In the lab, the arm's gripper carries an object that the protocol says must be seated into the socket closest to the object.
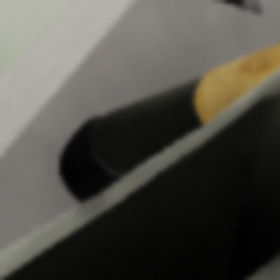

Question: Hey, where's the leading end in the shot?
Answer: (112, 145)
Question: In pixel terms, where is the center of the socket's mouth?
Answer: (104, 165)
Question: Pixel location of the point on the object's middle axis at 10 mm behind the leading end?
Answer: (172, 122)
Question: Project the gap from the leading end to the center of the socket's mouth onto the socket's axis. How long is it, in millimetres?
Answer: 1.7 mm
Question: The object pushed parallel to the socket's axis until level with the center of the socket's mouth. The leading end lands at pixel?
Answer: (104, 147)
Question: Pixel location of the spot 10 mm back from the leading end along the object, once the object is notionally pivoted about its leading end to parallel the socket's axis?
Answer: (160, 128)
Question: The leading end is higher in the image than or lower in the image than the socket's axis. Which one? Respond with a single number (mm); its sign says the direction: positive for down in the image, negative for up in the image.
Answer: -1.9
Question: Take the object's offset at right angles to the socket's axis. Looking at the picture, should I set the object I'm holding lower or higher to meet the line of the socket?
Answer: lower
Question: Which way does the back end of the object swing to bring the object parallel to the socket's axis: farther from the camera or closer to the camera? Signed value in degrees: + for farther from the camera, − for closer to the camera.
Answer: -10
